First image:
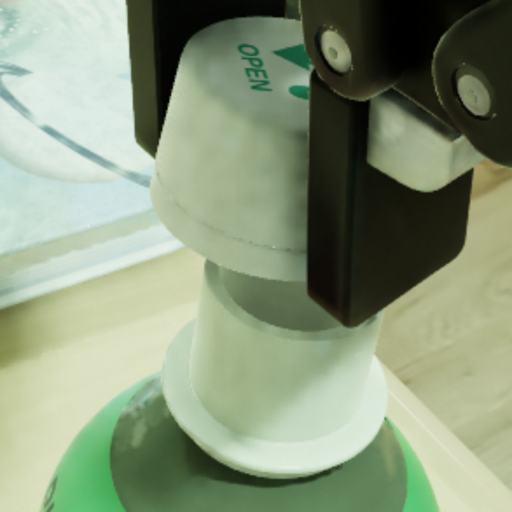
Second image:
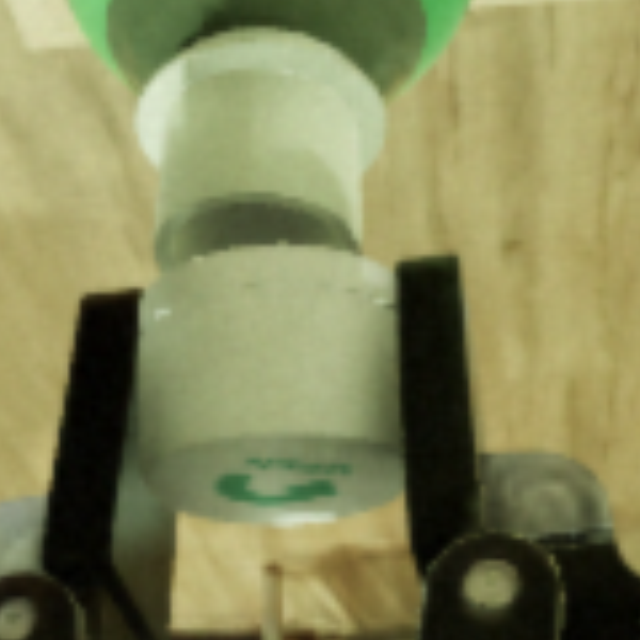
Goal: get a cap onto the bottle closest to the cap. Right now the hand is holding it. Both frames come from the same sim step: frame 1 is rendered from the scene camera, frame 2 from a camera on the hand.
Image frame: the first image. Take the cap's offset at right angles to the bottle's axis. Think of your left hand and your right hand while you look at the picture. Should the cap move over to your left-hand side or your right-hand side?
It should move over to the right-hand side.
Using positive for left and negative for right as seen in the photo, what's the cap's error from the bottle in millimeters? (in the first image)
+5.7 mm
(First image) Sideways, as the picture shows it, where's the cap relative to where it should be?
Too far left
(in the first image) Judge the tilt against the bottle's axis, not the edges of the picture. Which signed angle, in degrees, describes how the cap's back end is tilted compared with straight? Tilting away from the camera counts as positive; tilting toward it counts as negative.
+5.5°
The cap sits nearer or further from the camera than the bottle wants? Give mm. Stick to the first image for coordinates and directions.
Nearer, 1.2 mm.
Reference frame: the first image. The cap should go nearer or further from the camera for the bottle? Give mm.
Further, 1.2 mm.
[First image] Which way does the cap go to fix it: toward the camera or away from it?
Away from the camera, 1.2 mm.
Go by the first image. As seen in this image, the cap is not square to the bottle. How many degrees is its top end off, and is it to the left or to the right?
3.1 degrees, to the right
